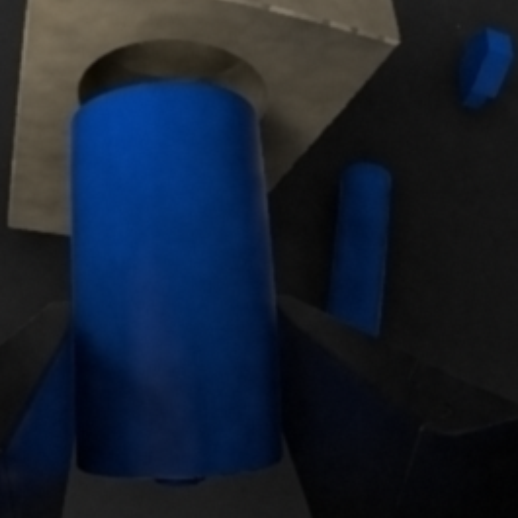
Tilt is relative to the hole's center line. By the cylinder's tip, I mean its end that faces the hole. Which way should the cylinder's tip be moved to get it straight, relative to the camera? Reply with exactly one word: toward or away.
away
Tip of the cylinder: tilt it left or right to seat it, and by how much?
Right by 5.8°
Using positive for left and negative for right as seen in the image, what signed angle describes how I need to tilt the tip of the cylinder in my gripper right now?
-5.8°
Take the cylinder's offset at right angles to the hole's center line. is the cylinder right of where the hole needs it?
no
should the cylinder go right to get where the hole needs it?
yes
